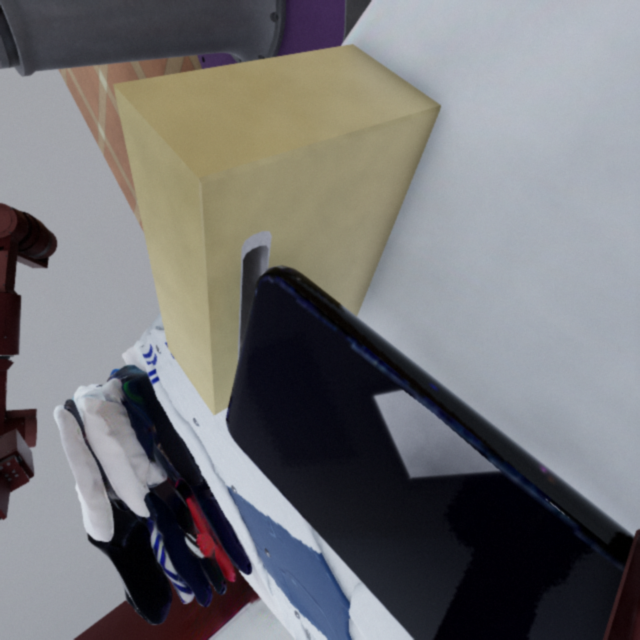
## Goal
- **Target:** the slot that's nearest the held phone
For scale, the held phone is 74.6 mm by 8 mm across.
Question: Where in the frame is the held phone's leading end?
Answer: [244, 353]

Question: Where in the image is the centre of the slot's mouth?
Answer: [251, 323]

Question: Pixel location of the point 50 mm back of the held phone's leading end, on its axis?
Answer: [367, 471]

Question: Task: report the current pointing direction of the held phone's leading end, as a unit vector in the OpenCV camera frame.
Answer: [-0.71, -0.59, 0.38]

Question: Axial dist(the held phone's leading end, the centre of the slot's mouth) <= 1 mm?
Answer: No

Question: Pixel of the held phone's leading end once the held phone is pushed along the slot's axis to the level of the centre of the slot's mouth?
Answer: [219, 320]

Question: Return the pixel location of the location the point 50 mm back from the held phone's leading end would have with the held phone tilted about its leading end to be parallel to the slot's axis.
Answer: [349, 490]

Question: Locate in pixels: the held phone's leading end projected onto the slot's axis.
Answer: [275, 353]

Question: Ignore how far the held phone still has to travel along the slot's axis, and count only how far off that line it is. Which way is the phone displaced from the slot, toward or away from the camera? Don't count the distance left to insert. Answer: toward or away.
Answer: toward

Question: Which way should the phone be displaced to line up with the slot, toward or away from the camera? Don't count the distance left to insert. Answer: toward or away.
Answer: away

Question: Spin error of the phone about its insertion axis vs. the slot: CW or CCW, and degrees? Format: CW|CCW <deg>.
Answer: CW 13

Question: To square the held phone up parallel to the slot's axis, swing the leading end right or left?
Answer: Right

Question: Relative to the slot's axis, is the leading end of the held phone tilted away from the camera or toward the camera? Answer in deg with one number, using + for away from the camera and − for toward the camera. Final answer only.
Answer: 2
